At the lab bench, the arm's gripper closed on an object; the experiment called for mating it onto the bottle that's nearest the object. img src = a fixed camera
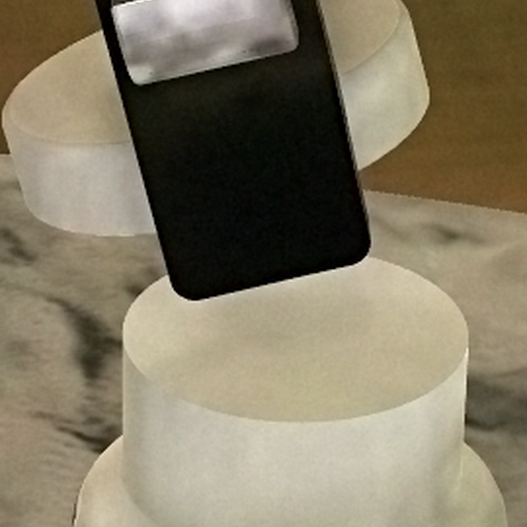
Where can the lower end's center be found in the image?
[228, 144]
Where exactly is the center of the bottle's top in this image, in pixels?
[296, 329]
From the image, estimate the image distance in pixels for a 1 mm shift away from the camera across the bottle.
4.2
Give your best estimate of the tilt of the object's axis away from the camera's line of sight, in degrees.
70
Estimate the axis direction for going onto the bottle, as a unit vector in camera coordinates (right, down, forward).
[-0.07, 0.88, 0.47]
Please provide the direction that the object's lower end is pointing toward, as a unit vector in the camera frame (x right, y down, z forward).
[0.21, 0.89, 0.39]
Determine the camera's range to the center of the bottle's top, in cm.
40.4 cm
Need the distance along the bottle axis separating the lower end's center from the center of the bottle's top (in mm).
28
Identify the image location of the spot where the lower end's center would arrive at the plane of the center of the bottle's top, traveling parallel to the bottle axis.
[225, 357]
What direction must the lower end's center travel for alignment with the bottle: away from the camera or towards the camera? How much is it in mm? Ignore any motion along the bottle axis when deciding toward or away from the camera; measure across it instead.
7 mm away
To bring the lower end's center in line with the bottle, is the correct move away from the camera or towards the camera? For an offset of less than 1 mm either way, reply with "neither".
Away
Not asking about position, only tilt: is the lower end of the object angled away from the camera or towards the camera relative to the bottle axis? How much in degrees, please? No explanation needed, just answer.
6 deg towards
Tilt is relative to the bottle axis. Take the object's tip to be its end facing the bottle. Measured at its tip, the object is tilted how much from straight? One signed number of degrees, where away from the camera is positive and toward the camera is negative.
-6°
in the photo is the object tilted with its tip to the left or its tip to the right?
right
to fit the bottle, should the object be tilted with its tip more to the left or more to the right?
left
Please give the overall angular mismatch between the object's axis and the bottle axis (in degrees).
17
